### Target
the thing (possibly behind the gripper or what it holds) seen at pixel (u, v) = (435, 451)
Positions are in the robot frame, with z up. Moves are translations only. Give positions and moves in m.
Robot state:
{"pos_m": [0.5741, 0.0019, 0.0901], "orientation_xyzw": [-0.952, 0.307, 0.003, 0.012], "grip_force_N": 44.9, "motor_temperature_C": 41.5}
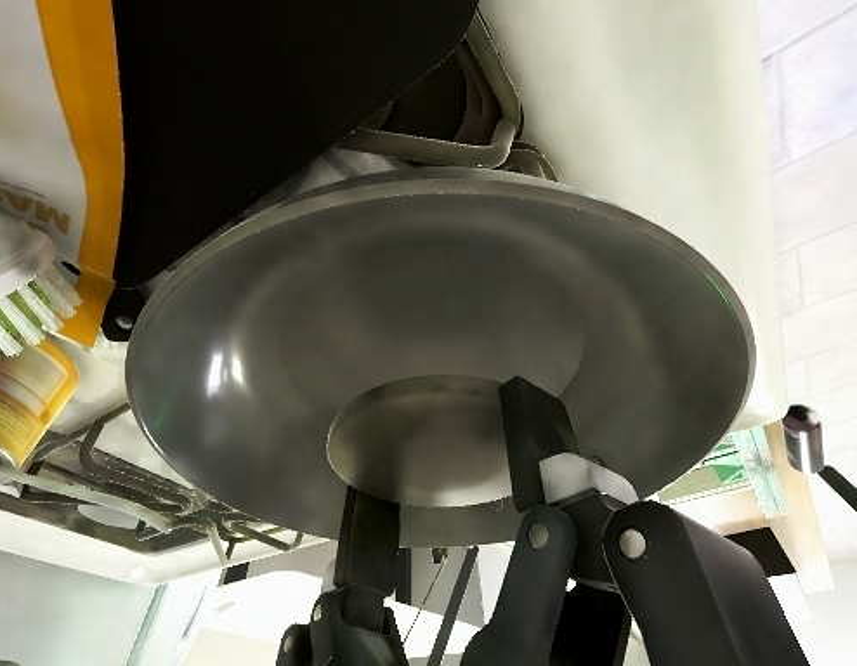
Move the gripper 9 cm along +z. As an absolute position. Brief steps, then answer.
Now at [0.5741, 0.0019, 0.0901]
Move by [0.0000, 0.0000, 0.0900]
x: 0.5741 + 0.0000 = 0.5741
y: 0.0019 + 0.0000 = 0.0019
z: 0.0901 + 0.0900 = 0.1801
Final answer: [0.5741, 0.0019, 0.1801]

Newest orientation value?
[-0.952, 0.307, 0.003, 0.012]
